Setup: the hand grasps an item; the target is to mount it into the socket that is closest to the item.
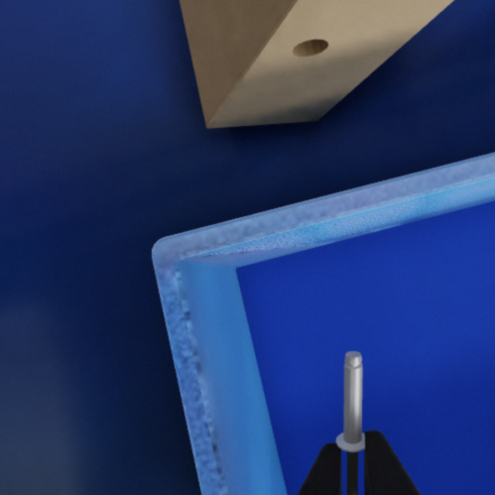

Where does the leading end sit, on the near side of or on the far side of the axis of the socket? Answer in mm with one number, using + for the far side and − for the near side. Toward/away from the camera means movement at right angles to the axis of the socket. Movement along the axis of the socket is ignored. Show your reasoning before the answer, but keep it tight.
Leading end at (353, 351), socket at (310, 48)
Gap along the axis ≈ 60.2 mm
Pushed straight in, it lands at (279, 38)
Its miss has a component of 16.6 px to the near side
Scale that way ≈ 2.19 px/mm
Offset = 16.6 / 2.19 = 7.6 mm
Final answer: -7.6
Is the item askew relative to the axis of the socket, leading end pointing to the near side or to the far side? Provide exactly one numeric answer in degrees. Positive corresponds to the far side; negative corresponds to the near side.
-19
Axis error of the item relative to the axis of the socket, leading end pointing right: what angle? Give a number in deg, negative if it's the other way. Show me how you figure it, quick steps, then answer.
Leading end at (353, 351)
20 mm back along its center line: (352, 453)
If it were straight, that would be at (380, 466)
The difference has a component of 25.9 px left
At about 5.63 px/mm, that's 25.9 / 5.63 = 4.6 mm
Its rear end leans asin(4.6 / 20) = 13° that way, so its leading end points right
Final answer: 13
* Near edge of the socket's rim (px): (309, 40)
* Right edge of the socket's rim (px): (328, 43)
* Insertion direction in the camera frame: [-0.24, -0.96, 0.13]
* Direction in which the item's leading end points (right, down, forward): [0.01, -0.98, -0.17]
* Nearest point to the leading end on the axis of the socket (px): (381, 339)
